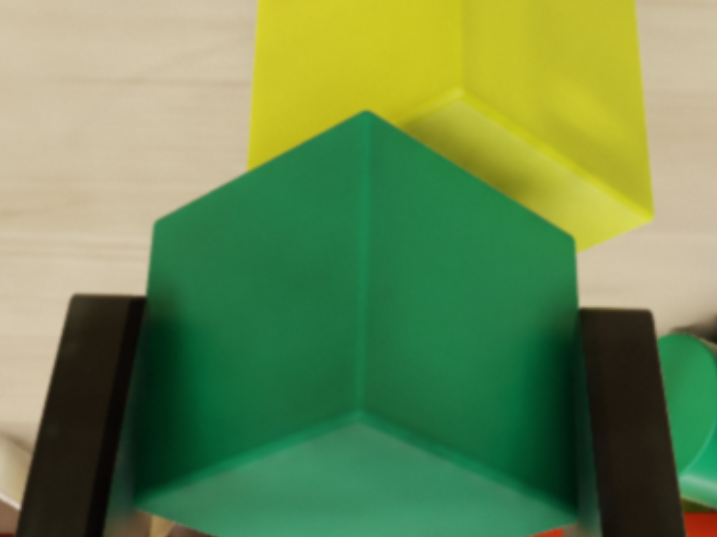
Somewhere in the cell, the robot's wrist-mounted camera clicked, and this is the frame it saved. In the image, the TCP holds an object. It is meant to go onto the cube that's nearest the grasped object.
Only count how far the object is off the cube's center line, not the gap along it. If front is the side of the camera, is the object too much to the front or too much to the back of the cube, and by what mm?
Too much to the front, 2.8 mm.
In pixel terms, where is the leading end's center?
(365, 226)
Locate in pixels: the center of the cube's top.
(450, 215)
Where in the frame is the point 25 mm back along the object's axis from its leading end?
(358, 468)
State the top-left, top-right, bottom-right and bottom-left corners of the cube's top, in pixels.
(238, 208), (460, 90), (660, 223), (443, 315)
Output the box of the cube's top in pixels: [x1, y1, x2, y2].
[238, 90, 660, 315]
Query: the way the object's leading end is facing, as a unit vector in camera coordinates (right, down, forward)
[0.01, -0.86, 0.52]
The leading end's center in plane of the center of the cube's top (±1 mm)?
no
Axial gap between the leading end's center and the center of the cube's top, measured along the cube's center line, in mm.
3.0 mm
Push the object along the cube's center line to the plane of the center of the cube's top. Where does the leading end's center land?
(365, 200)
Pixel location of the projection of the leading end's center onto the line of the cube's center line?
(451, 241)
